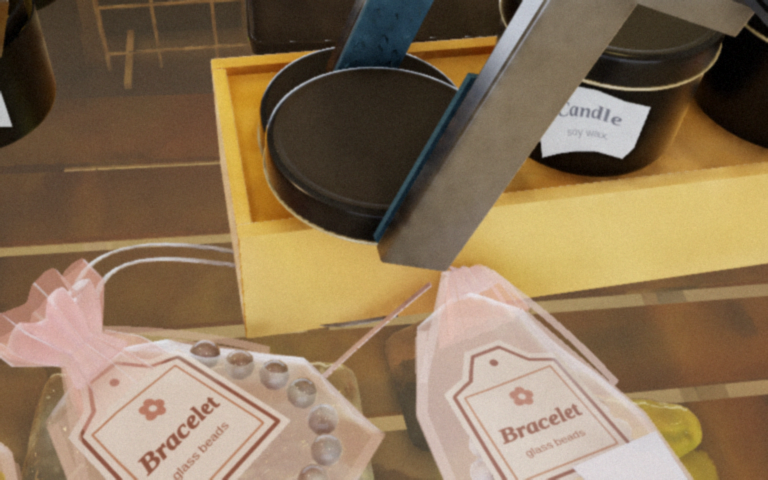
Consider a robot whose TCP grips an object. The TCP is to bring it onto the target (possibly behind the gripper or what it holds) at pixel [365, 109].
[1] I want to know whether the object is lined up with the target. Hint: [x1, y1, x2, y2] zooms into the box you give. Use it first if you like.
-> [160, 0, 610, 450]
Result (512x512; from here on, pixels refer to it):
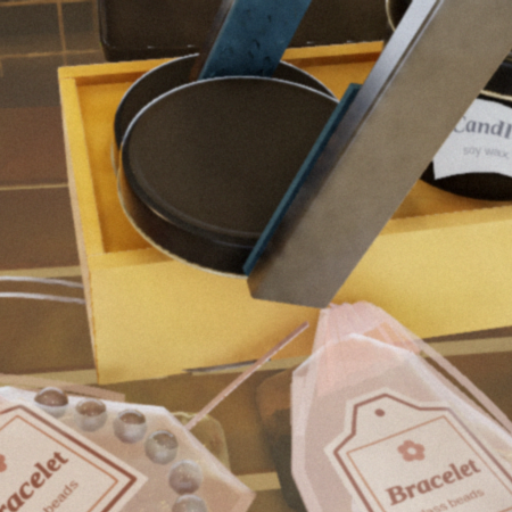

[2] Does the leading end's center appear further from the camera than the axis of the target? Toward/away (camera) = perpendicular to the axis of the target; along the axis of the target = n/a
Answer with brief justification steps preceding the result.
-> Leading end at x=251, y=183, target at x=234, y=124
Gap along the axis ≈ 4.1 mm
Pushed straight on, it lands at x=250, y=195
Its miss has a component of 68.8 px nearer to the camera
Scale that way ≈ 2.64 px/mm
Offset = 68.8 / 2.64 = 26.1 mm
Final answer: No

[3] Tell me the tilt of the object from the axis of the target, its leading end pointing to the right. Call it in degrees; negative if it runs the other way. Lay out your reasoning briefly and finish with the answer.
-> Leading end at x=251, y=183
10 mm back along its center line: x=254, y=152
If it were straight, that would be at x=254, y=154
The difference has a component of 0.2 px to the left
At about 4.09 px/mm, that's 0.2 / 4.09 = 0.0 mm
Its tail end leans asin(0.0 / 10) = 0° that way
Final answer: 0

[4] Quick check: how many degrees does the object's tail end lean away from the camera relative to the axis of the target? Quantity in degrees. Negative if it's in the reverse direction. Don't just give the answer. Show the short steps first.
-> Leading end at x=251, y=183
10 mm back along its center line: x=254, y=152
If it were straight, that would be at x=254, y=154
The difference has a component of 2.1 px further from the camera
At about 2.83 px/mm, that's 2.1 / 2.83 = 0.7 mm
Its tail end leans asin(0.7 / 10) = 4° that way, so its leading end points nearer to the camera
Final answer: +4
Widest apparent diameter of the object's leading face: 268 px
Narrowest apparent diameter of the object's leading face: 176 px
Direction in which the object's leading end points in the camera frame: [-0.07, 0.69, 0.72]
